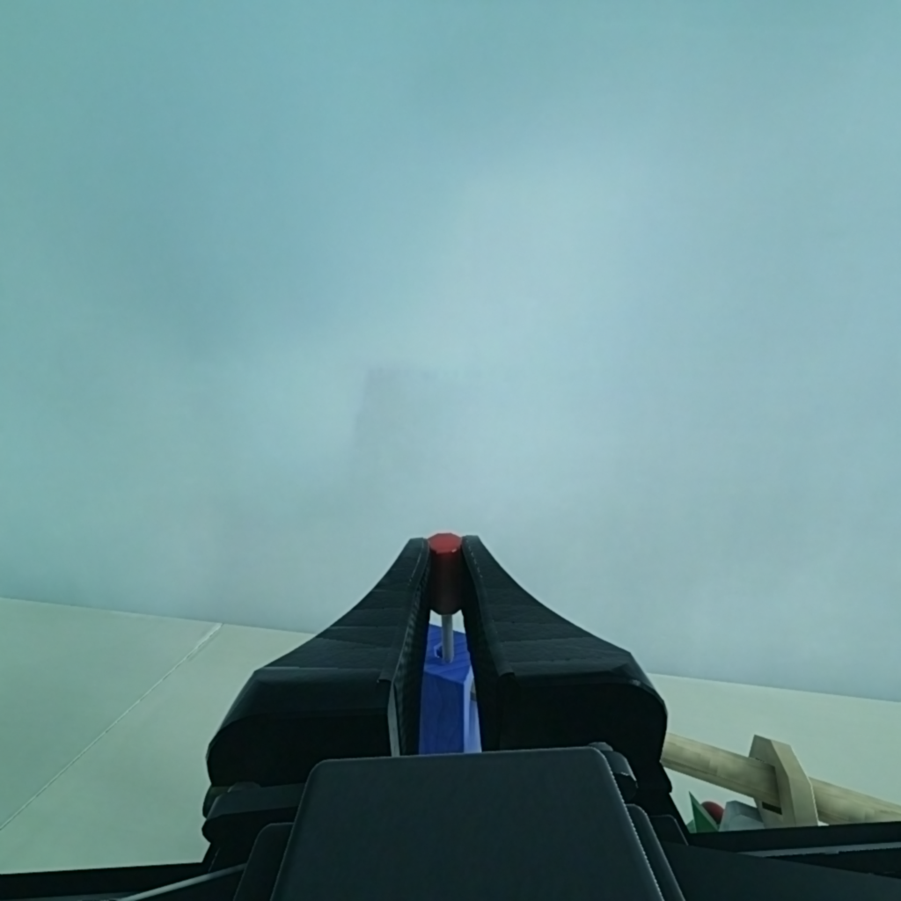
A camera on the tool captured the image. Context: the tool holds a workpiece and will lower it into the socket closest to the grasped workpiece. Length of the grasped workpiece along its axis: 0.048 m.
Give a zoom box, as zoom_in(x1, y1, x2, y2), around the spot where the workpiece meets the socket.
zoom_in(380, 590, 500, 710)
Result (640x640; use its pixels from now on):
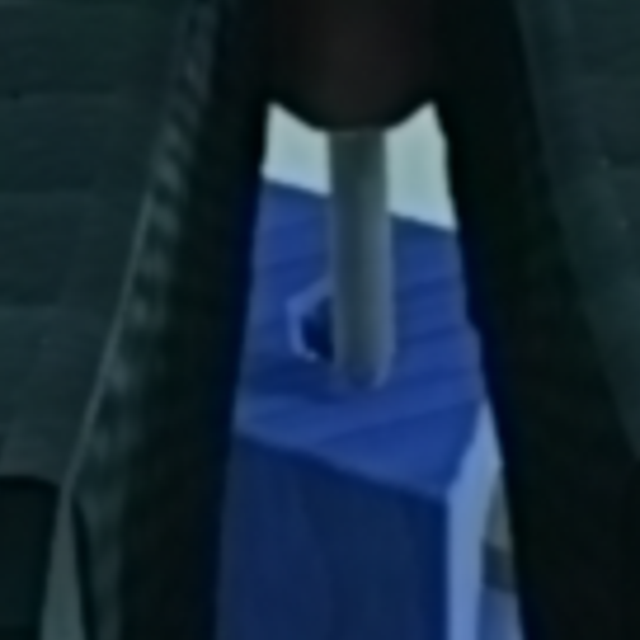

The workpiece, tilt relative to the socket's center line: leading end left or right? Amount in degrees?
right, 1 degree

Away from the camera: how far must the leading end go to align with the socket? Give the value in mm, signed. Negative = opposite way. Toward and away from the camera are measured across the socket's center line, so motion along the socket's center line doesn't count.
6.5

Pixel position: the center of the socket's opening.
(340, 318)

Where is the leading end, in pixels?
(364, 380)

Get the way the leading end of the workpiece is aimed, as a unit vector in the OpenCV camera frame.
[0.03, 0.97, 0.23]

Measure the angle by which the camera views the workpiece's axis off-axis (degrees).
45 degrees

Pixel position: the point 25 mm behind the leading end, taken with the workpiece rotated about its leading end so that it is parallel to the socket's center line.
(358, 62)

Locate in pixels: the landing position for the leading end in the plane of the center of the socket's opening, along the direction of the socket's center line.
(365, 395)

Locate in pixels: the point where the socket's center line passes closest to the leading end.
(340, 303)
